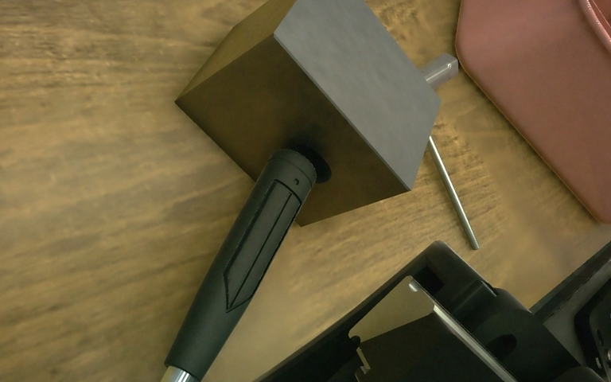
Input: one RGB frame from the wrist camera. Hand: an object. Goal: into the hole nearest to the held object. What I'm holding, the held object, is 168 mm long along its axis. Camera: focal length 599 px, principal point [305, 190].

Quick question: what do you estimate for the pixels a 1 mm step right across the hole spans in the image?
2.8
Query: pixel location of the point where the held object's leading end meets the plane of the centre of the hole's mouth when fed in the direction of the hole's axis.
[298, 159]
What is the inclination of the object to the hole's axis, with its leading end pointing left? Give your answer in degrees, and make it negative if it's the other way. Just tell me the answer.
-1
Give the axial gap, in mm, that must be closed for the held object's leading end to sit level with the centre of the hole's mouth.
2 mm
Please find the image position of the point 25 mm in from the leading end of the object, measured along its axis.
[266, 216]
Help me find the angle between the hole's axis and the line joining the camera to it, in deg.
49
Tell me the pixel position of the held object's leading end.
[296, 162]
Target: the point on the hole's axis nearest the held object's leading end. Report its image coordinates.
[306, 168]
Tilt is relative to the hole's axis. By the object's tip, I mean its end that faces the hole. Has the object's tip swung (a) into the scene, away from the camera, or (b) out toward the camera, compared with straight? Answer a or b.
b
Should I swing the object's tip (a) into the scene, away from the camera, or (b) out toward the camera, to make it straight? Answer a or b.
a
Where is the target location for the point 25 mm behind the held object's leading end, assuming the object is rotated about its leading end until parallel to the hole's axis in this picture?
[269, 213]
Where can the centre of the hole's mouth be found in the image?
[308, 164]
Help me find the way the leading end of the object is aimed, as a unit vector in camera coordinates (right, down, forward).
[0.40, -0.76, 0.52]
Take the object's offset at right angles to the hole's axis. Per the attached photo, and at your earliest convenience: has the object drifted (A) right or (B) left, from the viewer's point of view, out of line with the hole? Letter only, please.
B
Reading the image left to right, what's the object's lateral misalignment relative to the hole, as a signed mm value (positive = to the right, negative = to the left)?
-4 mm
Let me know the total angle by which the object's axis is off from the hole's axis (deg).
7
